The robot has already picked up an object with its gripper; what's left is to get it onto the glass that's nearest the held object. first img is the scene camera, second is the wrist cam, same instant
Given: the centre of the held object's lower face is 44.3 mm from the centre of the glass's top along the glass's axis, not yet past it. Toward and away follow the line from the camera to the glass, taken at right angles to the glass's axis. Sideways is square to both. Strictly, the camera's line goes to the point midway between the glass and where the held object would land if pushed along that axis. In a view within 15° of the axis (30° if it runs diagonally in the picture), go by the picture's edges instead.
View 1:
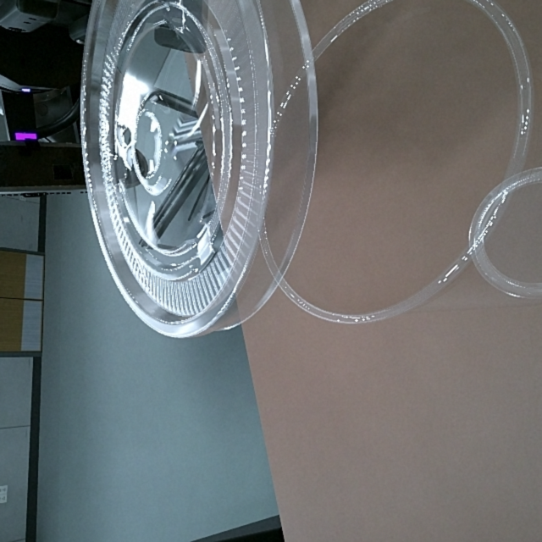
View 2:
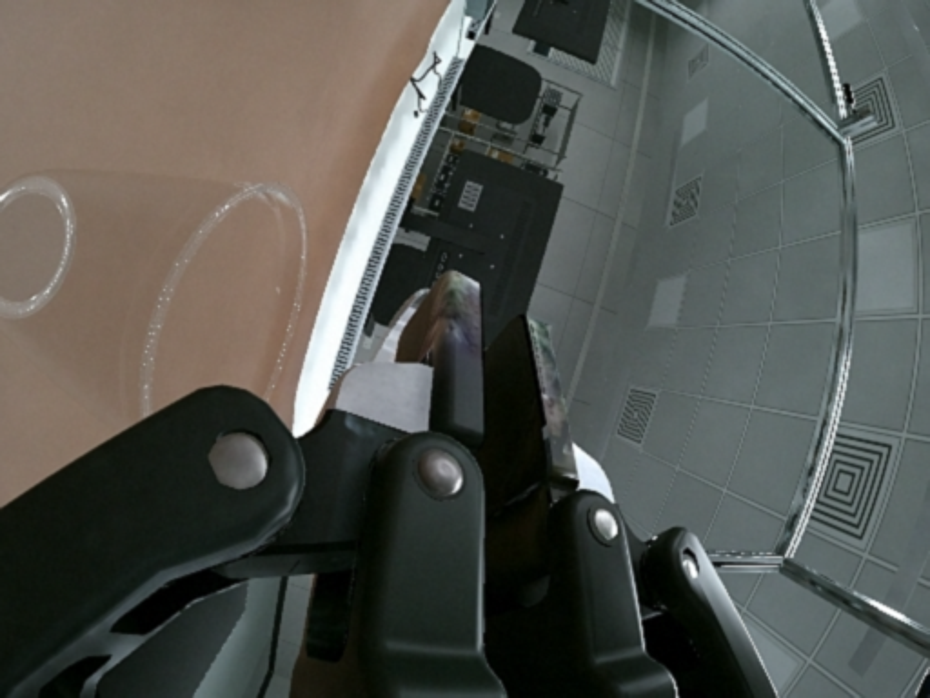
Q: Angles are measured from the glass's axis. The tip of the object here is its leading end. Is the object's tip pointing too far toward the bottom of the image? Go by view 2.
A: No

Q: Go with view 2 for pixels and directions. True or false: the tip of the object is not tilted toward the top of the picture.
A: False

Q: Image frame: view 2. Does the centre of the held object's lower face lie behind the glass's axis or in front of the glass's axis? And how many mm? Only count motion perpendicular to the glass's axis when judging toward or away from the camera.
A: In front, 1.3 mm

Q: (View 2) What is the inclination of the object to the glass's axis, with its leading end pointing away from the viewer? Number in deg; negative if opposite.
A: -14.3

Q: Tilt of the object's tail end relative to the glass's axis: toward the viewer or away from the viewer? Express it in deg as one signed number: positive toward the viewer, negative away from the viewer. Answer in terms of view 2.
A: -14.3
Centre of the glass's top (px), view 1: (348, 157)
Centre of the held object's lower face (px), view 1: (182, 147)
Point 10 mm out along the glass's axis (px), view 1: (324, 147)
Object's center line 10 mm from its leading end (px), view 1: (147, 145)
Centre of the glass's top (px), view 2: (246, 339)
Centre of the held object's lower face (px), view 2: (355, 448)
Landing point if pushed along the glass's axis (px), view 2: (224, 399)
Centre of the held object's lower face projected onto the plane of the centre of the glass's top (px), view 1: (303, 186)

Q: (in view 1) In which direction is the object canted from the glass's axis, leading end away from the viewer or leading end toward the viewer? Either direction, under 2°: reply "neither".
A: Away

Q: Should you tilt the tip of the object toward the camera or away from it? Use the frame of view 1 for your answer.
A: toward
